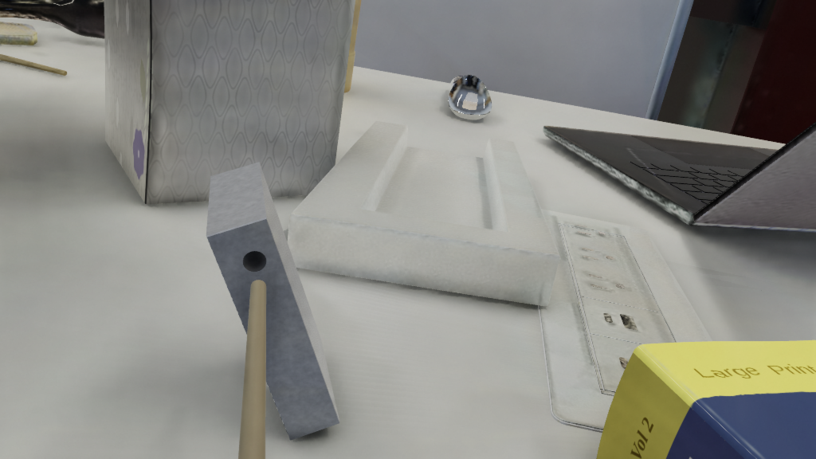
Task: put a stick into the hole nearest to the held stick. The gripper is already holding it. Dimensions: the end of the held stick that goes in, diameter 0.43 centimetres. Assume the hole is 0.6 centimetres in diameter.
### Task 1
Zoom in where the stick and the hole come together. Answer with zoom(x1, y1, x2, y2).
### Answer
zoom(180, 220, 320, 360)
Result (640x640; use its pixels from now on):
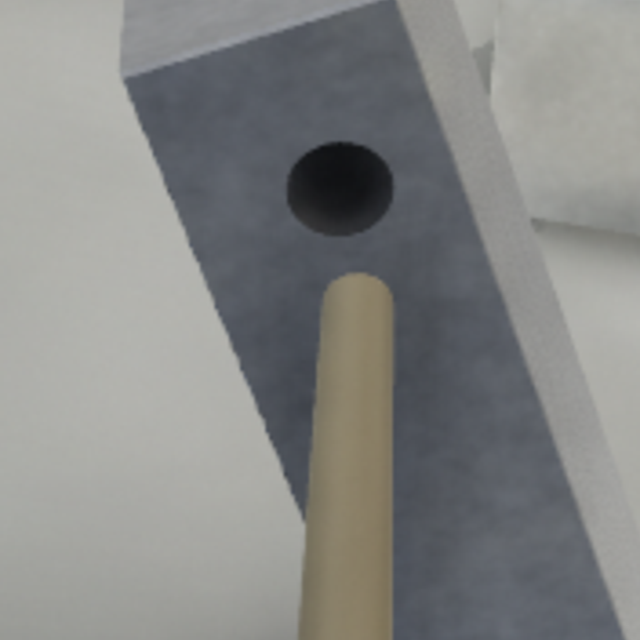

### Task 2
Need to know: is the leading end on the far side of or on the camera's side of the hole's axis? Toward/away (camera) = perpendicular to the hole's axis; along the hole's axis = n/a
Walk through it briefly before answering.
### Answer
Leading end at (358, 299), hole at (340, 189)
Gap along the axis ≈ 10.4 mm
Pushed straight in, it lands at (350, 213)
Its miss has a component of 24.6 px away from the camera
Scale that way ≈ 15.68 px/mm
Offset = 24.6 / 15.68 = 1.6 mm
Final answer: Far side

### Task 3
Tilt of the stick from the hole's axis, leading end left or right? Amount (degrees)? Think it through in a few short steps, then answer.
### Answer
Leading end at (358, 299)
20 mm back along its center line: (348, 538)
If it were straight, that would be at (374, 496)
The difference has a component of 28.5 px left
At about 21.28 px/mm, that's 28.5 / 21.28 = 1.3 mm
Its rear end leans asin(1.3 / 20) = 4° that way, so its leading end points right
Final answer: 4° right

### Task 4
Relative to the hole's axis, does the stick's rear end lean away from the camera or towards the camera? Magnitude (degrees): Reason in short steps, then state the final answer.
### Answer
If it were straight, the stick would be seen about 28° from end-on
It's seen about 35° from end-on
Its rear end leans 35 - 28 = 7° away from the camera, so its leading end points towards the camera
Final answer: 7° away
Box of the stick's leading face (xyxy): [322, 271, 393, 327]
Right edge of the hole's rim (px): (394, 185)
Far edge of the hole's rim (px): (344, 236)
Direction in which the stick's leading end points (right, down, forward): [-0.17, -0.51, 0.85]
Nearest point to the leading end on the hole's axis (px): (346, 274)
